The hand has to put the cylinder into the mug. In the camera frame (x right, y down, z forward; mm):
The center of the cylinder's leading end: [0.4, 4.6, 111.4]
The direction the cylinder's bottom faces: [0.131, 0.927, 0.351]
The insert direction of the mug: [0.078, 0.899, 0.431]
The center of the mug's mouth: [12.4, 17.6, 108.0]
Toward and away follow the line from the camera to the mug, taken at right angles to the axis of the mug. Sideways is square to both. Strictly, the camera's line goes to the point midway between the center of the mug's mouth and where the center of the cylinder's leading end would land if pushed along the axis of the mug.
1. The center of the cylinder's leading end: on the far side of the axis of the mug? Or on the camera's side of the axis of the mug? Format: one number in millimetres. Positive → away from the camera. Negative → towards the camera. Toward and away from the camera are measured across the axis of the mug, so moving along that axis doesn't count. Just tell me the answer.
+8.4

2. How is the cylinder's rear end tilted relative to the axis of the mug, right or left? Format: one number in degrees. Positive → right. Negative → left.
-3

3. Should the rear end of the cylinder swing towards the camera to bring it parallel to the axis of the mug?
Yes

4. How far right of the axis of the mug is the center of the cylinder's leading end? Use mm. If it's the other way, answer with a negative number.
-11.3
